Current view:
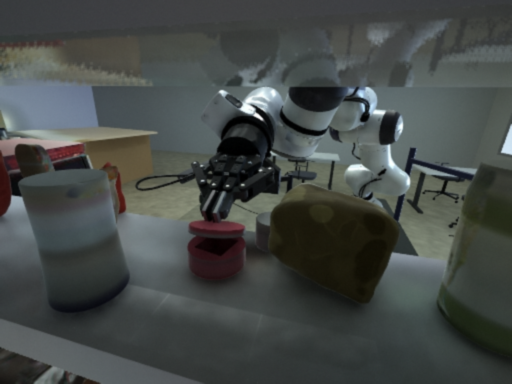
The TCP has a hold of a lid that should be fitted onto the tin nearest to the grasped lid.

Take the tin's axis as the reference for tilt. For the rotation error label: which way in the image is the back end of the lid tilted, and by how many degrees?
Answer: Right, 5.8°
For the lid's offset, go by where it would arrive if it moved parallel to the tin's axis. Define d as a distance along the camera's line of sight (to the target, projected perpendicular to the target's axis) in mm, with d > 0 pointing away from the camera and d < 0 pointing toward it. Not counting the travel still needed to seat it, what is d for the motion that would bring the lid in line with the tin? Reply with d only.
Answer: -6.5
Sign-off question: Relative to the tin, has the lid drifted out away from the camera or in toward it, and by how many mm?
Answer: Out away from the camera, 6.5 mm
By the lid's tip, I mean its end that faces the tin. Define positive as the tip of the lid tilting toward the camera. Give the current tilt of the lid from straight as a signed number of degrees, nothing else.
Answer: 16.5
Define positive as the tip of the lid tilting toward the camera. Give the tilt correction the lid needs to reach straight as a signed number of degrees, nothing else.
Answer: -16.5
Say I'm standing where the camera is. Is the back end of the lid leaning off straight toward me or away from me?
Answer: Away
